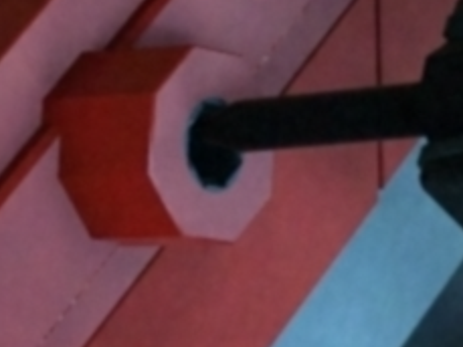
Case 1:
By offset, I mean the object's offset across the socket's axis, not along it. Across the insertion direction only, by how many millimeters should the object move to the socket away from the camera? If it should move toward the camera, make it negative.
+4.1 mm

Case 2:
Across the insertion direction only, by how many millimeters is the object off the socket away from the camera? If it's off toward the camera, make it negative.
-4.1 mm

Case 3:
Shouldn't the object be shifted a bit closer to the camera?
No

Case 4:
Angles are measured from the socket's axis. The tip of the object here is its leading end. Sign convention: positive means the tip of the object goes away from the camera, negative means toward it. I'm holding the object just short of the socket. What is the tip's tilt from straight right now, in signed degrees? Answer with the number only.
8

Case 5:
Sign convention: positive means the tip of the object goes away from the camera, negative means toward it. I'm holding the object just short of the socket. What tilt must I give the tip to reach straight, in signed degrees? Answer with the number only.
-8

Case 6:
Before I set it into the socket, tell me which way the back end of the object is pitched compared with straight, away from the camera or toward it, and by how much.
Toward the camera by 8°

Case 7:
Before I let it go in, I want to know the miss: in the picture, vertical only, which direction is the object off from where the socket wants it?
Up

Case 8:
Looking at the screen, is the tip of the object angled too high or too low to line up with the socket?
Too low

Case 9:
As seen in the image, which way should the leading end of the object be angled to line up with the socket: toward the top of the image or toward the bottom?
top
